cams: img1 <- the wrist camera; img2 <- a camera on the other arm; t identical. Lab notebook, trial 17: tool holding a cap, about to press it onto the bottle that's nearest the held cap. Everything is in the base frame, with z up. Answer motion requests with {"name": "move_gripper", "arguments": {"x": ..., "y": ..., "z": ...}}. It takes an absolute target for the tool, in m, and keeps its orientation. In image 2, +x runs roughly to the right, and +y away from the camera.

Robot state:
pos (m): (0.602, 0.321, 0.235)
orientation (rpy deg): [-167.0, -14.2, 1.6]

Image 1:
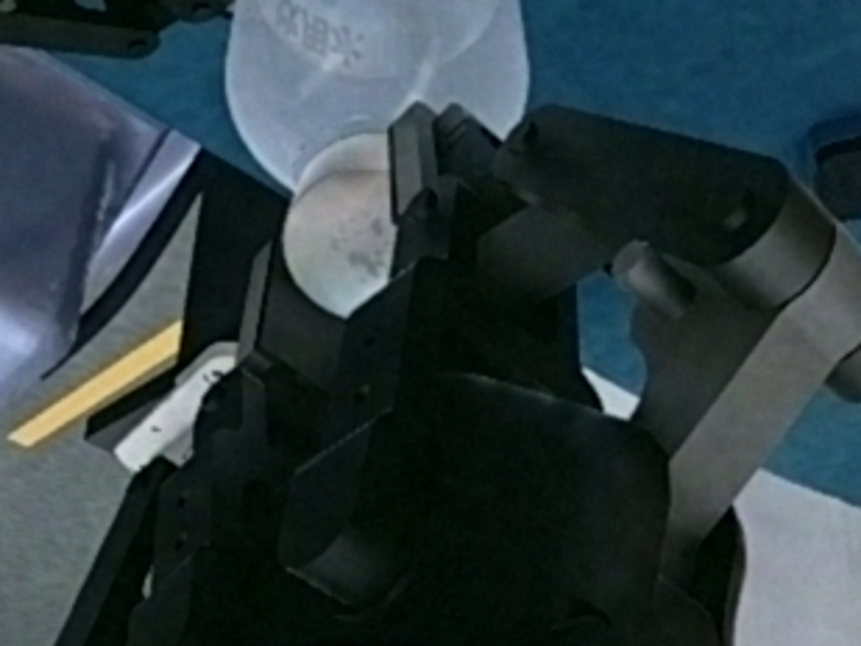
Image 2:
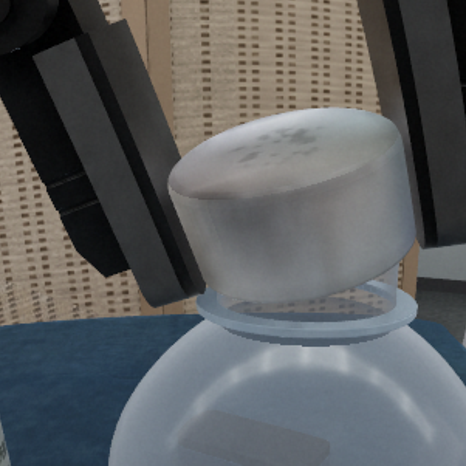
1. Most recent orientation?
[-167.0, -14.2, 1.6]
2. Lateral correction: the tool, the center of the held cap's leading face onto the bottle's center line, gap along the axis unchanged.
{"name": "move_gripper", "arguments": {"x": 0.602, "y": 0.321, "z": 0.235}}
